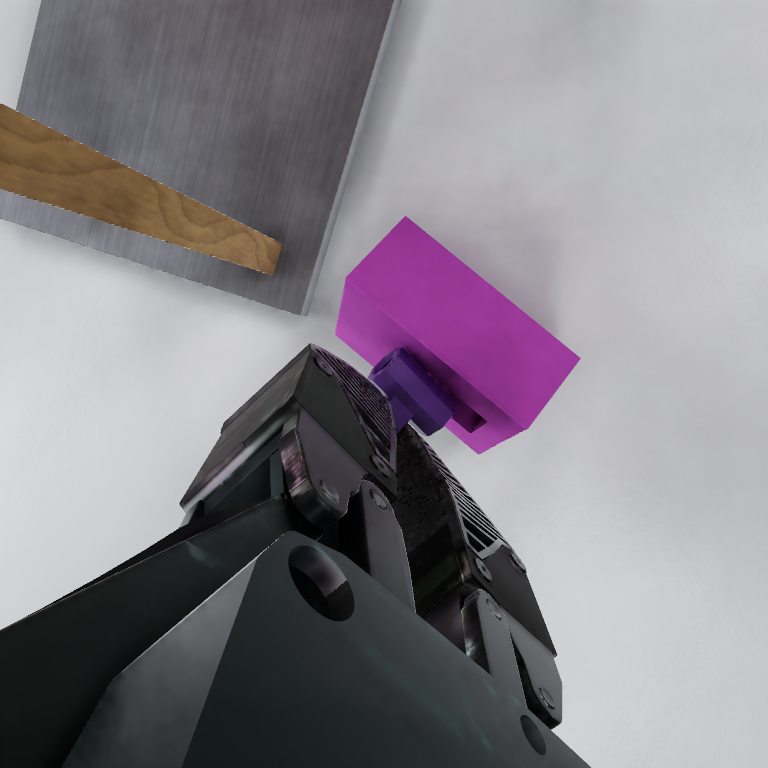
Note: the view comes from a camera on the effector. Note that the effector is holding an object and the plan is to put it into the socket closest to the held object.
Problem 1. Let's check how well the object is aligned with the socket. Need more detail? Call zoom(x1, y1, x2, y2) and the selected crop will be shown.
zoom(320, 250, 550, 480)
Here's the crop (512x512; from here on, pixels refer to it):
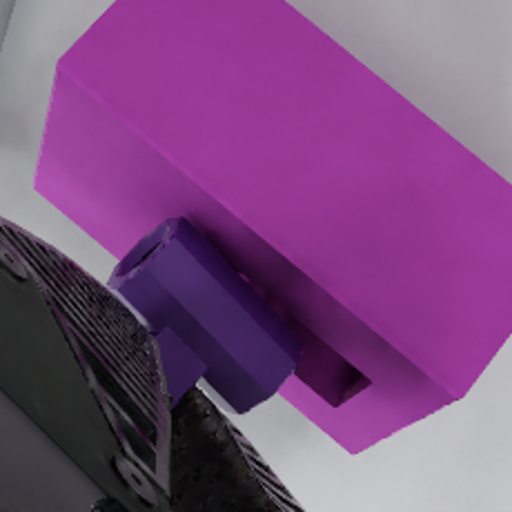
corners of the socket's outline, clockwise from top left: (203, 241), (373, 382), (334, 408), (179, 279)
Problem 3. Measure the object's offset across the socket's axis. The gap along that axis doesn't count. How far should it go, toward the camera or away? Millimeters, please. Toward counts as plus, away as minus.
-8 mm
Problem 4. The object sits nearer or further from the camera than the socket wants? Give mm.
Nearer, 8 mm.
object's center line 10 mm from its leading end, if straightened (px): (190, 335)
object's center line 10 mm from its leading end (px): (187, 335)
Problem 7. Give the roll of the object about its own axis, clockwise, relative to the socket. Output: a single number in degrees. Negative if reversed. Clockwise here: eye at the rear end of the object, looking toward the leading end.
18
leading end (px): (237, 280)
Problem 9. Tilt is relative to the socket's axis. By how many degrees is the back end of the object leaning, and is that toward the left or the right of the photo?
2°, toward the left.
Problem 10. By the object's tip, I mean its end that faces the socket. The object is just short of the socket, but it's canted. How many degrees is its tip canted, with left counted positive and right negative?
-2°
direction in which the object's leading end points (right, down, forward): [0.66, -0.72, 0.20]
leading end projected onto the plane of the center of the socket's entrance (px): (240, 276)
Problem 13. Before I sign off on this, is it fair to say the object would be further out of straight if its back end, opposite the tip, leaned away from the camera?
Yes
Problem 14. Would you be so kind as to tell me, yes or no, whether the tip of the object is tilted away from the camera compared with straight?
No
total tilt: 6°
